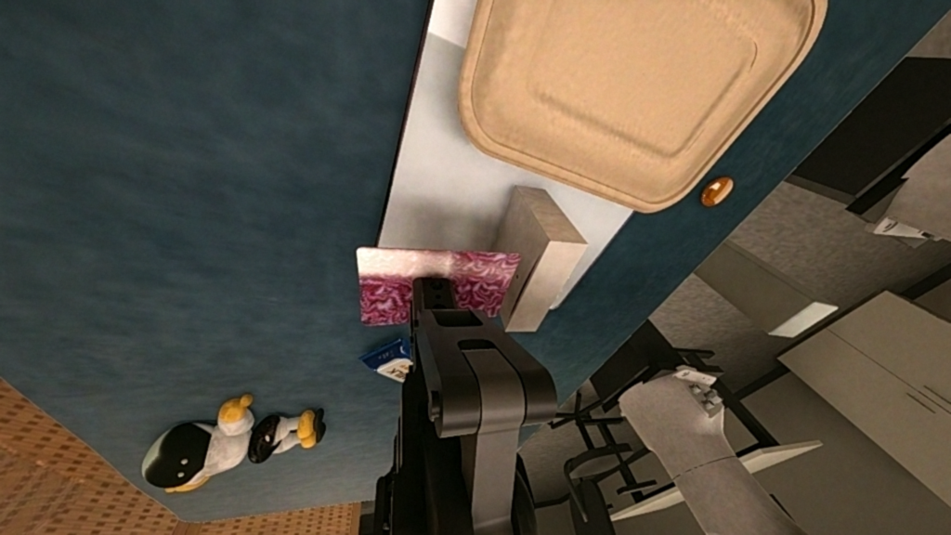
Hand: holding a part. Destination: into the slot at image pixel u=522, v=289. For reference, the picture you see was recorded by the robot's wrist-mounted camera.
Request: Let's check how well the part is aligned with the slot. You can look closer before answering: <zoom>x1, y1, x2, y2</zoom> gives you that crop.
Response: <zoom>210, 140, 590, 520</zoom>
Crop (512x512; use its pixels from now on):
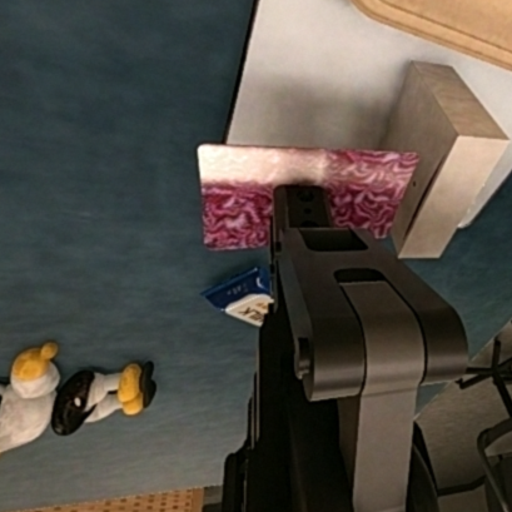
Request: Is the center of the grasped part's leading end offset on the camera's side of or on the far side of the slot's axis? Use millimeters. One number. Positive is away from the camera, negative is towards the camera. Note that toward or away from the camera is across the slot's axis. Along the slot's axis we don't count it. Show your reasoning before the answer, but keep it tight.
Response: Leading end at (402, 198), slot at (421, 200)
Gap along the axis ≈ 19.8 mm
Pushed straight in, it lands at (439, 200)
Its miss has a component of 18.1 px towards the camera
Scale that way ≈ 0.93 px/mm
Offset = 18.1 / 0.93 = 19.5 mm
=> -19.5
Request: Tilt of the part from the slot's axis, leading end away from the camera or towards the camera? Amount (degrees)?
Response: 0 degrees
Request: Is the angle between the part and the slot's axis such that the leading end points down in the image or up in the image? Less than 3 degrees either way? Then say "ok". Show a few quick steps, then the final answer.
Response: Leading end at (402, 198)
50 mm back along its center line: (295, 199)
If it were straight, that would be at (295, 195)
The difference has a component of 4.4 px down in the image
At about 2.31 px/mm, that's 4.4 / 2.31 = 1.9 mm
Its rear end leans asin(1.9 / 50) = 2° that way, so its leading end points up in the image
=> ok
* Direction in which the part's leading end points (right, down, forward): [0.96, 0.02, 0.29]
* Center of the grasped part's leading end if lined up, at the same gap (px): (386, 199)
